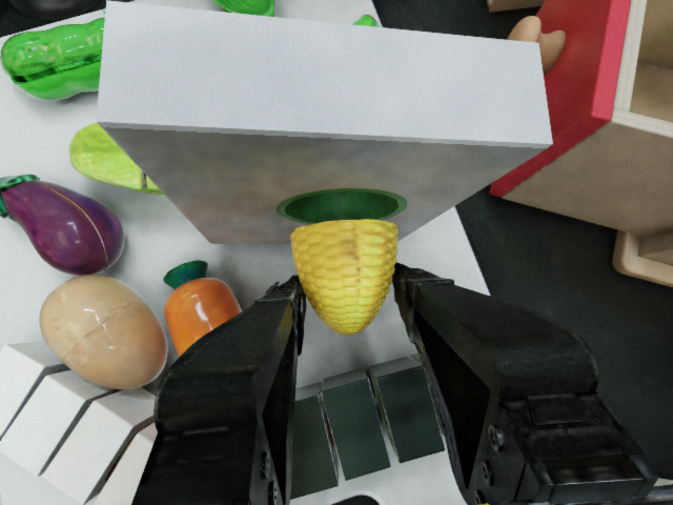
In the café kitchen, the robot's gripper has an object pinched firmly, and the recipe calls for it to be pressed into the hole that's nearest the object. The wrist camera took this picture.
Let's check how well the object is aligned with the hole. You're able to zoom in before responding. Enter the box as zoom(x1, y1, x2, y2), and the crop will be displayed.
zoom(210, 170, 430, 390)
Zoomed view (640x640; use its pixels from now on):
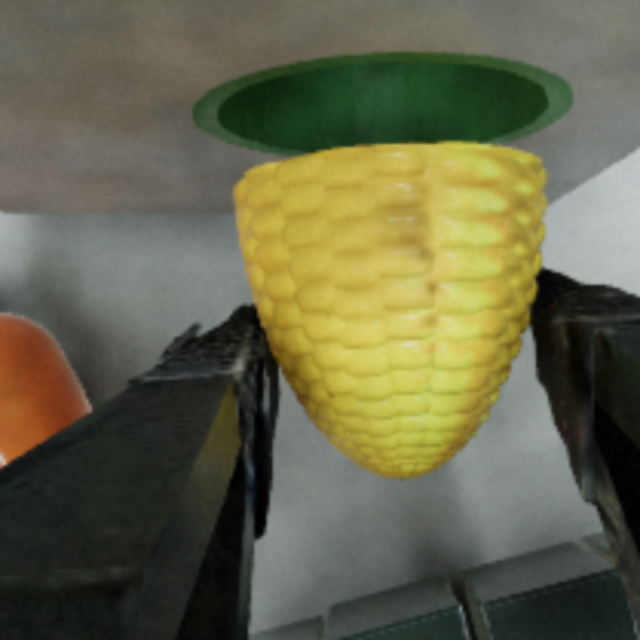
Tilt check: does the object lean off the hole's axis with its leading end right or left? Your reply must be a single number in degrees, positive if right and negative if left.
-1
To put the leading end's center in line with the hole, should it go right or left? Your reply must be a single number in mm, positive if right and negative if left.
-0.5
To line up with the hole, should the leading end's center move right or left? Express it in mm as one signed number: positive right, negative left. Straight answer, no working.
-0.5
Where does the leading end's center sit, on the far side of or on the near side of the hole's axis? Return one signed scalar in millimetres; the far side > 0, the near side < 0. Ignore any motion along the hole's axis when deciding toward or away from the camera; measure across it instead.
5.4
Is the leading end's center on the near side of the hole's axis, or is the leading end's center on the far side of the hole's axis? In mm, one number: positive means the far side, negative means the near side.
5.4
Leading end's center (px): x=389, y=180
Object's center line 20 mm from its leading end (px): x=397, y=332
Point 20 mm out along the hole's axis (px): x=387, y=270
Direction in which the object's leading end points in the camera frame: [-0.05, -0.98, 0.17]
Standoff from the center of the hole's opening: 7.3 mm
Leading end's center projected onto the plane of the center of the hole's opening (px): x=387, y=126
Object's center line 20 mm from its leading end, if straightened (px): x=394, y=332
